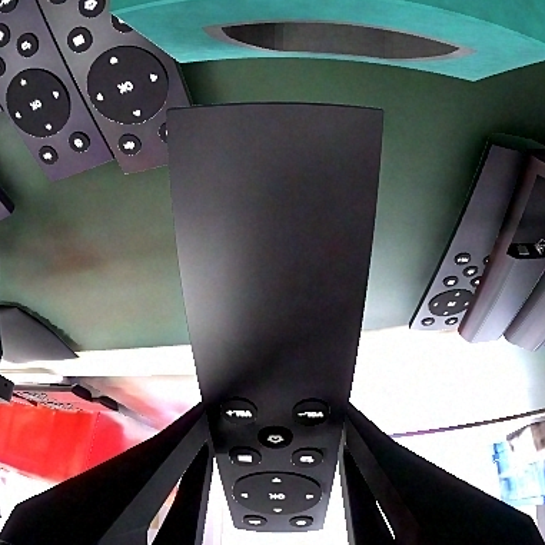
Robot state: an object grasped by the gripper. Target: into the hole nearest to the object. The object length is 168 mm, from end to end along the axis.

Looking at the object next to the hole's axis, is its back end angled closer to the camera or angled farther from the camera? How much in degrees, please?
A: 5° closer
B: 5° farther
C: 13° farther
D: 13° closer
B
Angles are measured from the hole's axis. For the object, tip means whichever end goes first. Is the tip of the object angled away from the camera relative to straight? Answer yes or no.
no
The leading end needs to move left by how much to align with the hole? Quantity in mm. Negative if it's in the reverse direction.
-13
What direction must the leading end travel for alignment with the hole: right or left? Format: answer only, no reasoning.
right
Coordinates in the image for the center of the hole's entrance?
(340, 40)
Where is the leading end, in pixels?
(275, 103)
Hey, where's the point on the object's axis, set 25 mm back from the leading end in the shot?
(274, 216)
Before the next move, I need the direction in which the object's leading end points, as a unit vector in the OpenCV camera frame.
[0.02, -0.87, -0.50]
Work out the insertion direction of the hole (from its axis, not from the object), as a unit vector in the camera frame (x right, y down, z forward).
[0.02, -0.91, -0.42]
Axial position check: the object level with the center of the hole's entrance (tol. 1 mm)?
no
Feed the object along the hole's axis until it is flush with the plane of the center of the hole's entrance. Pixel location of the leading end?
(276, 39)
